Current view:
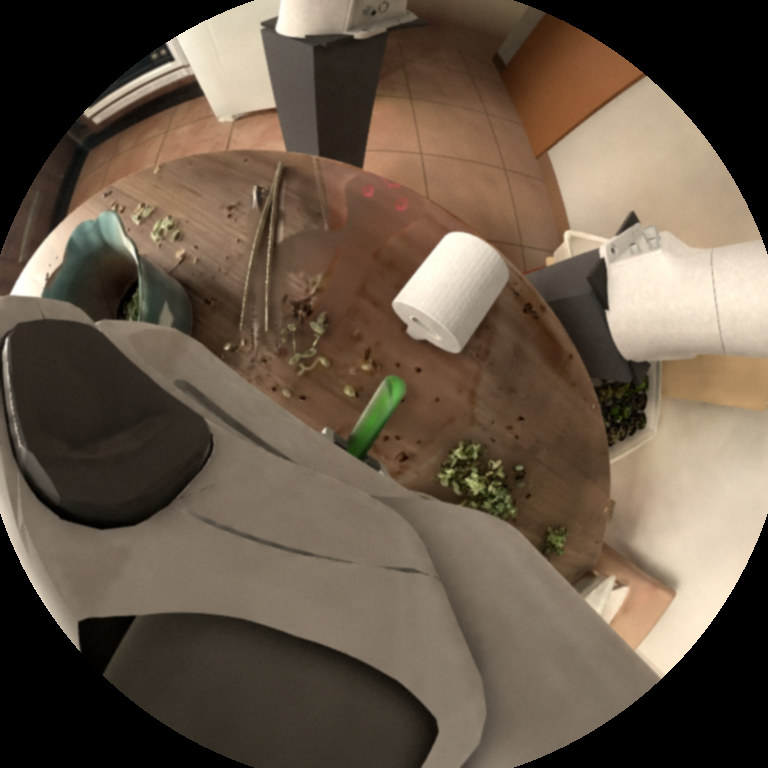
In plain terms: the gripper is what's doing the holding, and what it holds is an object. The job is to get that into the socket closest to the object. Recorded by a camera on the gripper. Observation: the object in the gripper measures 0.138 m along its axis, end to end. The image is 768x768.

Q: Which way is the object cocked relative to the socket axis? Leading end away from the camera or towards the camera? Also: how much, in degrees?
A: 9 degrees away
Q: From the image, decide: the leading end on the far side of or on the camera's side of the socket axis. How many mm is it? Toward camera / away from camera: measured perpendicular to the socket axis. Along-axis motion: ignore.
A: Can't tell exactly from this view: probably between 1.0 mm to the camera's side and 9.0 mm to the far side. I'd look again from closer, or from another side.
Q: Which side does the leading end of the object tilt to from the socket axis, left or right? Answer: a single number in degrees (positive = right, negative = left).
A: -3
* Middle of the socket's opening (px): (425, 328)
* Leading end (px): (399, 378)
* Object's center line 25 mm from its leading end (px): (376, 413)
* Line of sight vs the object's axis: 79 degrees
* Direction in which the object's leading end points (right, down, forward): [0.54, -0.83, 0.15]
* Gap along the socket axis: 33.9 mm
